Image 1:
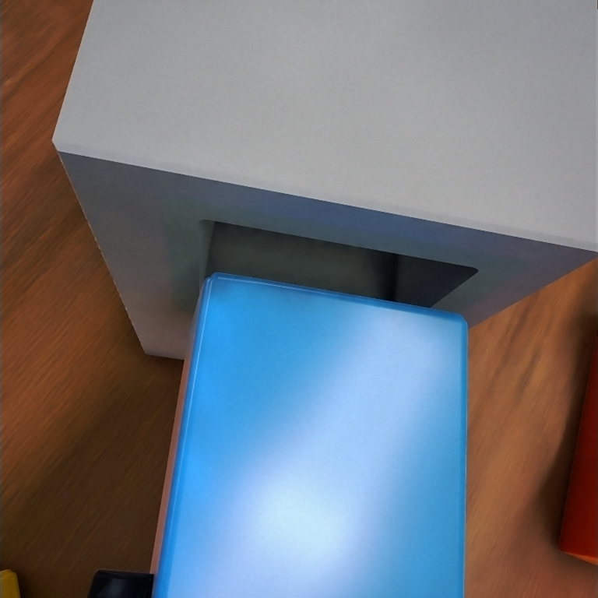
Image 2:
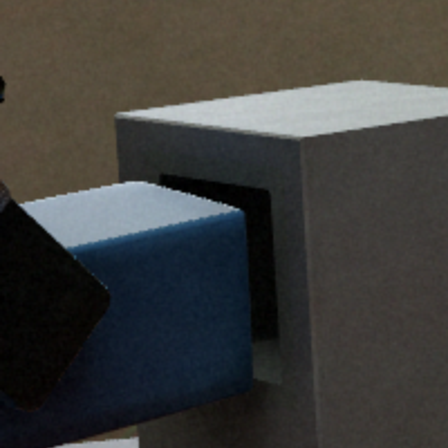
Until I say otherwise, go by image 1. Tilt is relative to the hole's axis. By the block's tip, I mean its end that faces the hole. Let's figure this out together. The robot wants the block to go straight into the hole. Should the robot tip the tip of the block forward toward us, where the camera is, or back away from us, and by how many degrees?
Back away from us, 3 degrees.
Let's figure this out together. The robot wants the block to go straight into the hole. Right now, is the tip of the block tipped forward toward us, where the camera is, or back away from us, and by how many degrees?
Forward toward us, 3 degrees.
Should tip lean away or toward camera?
away
